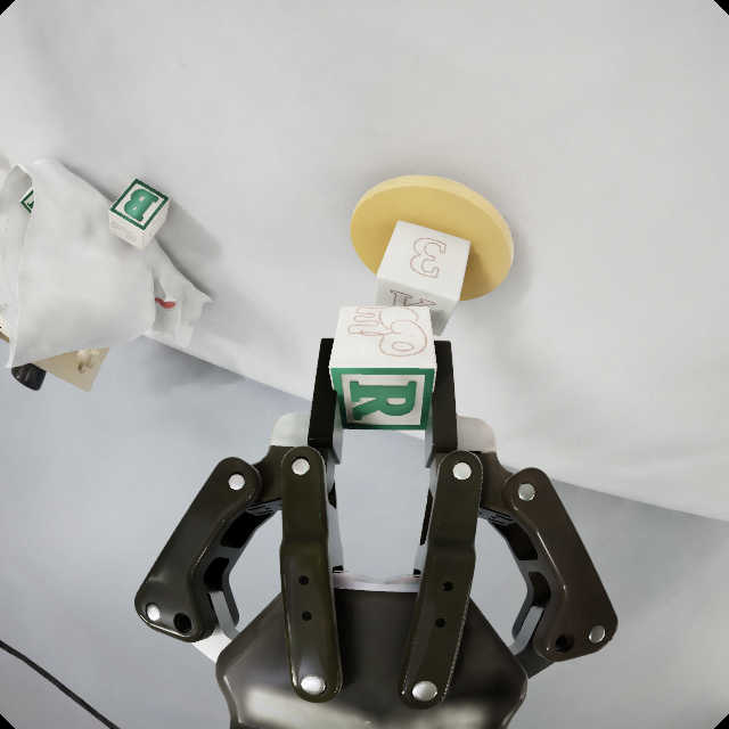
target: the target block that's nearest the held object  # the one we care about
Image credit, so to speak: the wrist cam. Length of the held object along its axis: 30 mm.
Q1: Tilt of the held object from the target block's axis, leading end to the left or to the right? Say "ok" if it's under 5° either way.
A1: left

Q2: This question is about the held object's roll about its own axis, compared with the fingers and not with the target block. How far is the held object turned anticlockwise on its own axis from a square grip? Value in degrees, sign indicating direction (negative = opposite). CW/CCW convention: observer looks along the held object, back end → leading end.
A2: 1

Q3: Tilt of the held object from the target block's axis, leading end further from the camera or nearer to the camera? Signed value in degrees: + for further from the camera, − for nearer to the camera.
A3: 26

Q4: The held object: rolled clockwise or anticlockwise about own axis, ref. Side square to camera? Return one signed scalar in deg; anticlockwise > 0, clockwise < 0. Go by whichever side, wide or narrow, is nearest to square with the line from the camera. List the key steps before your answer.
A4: Across its leading end, its midline runs from [344, 338] to [426, 339]
Square to the camera, that would run from [344, 337] to [426, 340]
So it's rolled about 2° anticlockwise
So: 2

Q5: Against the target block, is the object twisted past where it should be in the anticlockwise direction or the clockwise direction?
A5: anticlockwise

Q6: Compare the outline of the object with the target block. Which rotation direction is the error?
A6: Counterclockwise

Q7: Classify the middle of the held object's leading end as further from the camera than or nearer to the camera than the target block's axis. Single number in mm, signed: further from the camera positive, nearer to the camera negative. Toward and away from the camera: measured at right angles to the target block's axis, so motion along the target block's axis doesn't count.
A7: 1.0

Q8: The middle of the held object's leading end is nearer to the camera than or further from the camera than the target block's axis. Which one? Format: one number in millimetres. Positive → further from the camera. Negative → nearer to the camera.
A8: 1.0

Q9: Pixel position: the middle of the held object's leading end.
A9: [385, 338]

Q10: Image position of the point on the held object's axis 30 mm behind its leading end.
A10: [383, 401]

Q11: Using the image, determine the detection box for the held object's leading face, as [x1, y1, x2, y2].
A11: [340, 304, 429, 368]

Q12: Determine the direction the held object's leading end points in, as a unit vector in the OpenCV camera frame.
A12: [0.07, -0.69, 0.72]

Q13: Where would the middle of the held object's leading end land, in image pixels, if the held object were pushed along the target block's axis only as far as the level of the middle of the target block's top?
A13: [396, 306]

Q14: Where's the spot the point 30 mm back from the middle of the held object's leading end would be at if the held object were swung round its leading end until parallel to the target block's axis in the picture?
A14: [359, 415]
